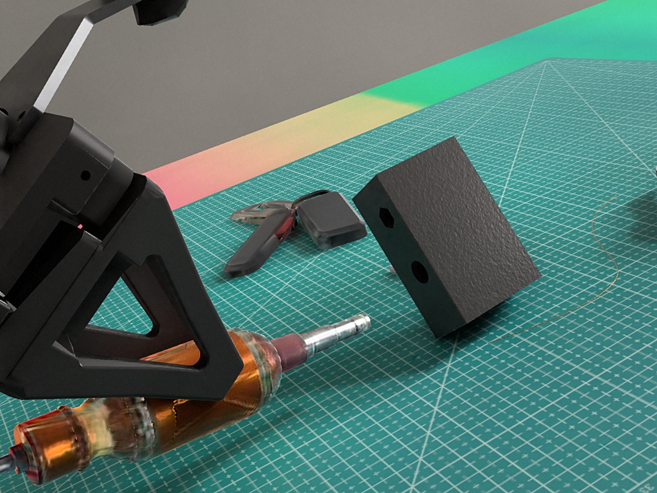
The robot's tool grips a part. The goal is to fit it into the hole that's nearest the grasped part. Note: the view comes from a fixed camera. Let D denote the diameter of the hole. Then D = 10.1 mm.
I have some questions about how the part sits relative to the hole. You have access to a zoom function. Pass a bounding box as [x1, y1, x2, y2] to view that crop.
[270, 220, 460, 410]
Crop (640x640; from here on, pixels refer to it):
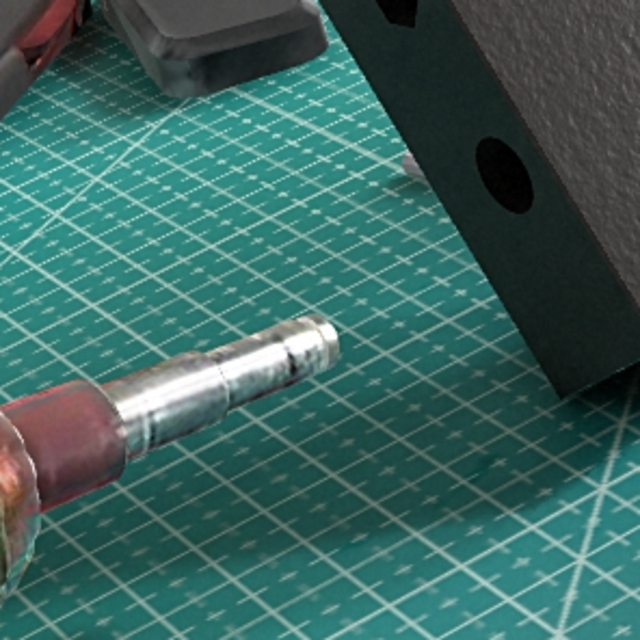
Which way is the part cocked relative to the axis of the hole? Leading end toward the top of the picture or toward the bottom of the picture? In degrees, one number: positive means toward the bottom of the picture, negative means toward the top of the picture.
7.2
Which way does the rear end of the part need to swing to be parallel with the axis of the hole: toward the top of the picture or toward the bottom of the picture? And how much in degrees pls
Down, 7.2°
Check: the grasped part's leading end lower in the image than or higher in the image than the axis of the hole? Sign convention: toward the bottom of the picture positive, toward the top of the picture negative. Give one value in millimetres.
6.0
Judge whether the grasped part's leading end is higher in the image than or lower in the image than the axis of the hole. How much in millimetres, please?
Lower, 6.0 mm
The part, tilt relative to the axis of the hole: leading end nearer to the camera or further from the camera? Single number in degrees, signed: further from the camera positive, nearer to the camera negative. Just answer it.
8.8
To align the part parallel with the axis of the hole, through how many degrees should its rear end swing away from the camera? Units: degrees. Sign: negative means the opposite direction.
8.8
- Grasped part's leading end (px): (324, 339)
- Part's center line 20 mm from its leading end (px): (187, 394)
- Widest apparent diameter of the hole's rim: 85 px
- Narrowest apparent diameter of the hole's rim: 44 px
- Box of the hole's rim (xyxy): [475, 137, 533, 213]
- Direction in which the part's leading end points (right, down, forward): [0.79, -0.26, 0.56]
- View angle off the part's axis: 55.0°
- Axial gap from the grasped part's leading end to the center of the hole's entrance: 30.8 mm
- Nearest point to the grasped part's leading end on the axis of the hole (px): (303, 291)
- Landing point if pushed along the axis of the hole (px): (524, 222)
